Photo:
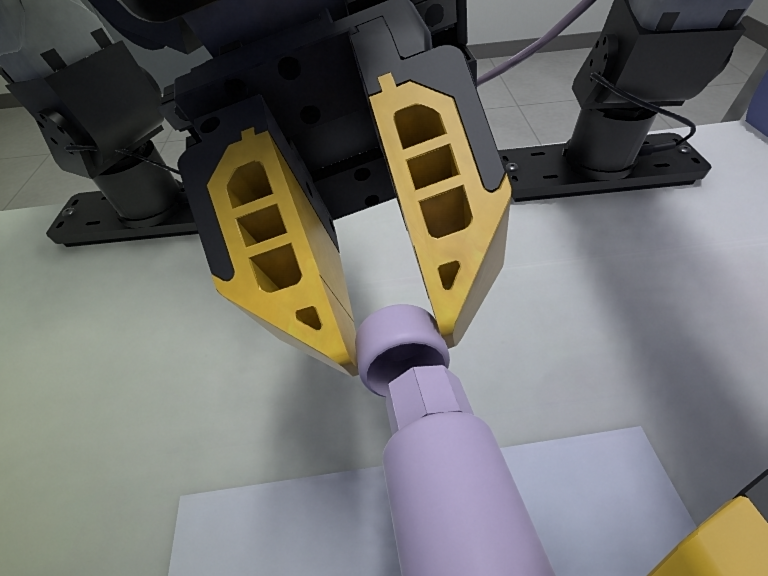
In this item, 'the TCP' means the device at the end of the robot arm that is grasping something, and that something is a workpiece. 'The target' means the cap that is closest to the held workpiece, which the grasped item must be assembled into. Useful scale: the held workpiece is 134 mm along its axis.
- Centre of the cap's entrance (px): (406, 371)
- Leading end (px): (422, 391)
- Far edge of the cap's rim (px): (413, 395)
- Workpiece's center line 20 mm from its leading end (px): (449, 481)
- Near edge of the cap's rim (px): (398, 344)
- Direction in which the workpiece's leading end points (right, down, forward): [-0.17, -0.58, 0.79]
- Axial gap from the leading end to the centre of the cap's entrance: 5.9 mm
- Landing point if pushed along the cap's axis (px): (416, 370)

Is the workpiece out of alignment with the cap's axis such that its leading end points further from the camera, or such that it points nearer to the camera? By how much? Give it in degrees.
0 deg
